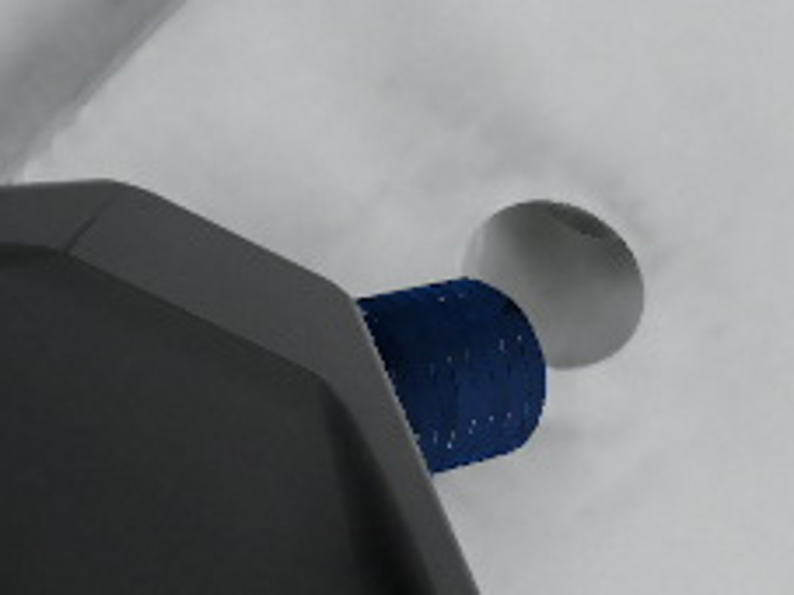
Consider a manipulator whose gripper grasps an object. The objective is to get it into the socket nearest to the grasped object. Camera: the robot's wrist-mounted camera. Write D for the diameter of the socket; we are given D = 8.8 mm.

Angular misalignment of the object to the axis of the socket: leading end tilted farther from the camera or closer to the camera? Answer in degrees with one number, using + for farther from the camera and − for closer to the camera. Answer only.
7
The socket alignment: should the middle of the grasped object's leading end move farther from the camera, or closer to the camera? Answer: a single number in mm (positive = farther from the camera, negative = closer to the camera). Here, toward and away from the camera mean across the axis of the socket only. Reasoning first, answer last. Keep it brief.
Leading end at x=475, y=367, socket at x=550, y=286
Gap along the axis ≈ 11.1 mm
Pushed straight in, it lands at x=527, y=253
Its miss has a component of 20.4 px closer to the camera
Scale that way ≈ 17.9 px/mm
Offset = 20.4 / 17.9 = 1.1 mm
Final answer: 1.1
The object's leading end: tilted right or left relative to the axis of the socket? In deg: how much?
29° right
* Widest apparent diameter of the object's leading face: 183 px
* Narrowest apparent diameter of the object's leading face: 139 px
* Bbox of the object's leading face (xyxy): [404, 277, 548, 458]
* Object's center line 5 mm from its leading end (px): x=406, y=384
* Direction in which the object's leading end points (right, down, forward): [0.66, 0.02, 0.75]
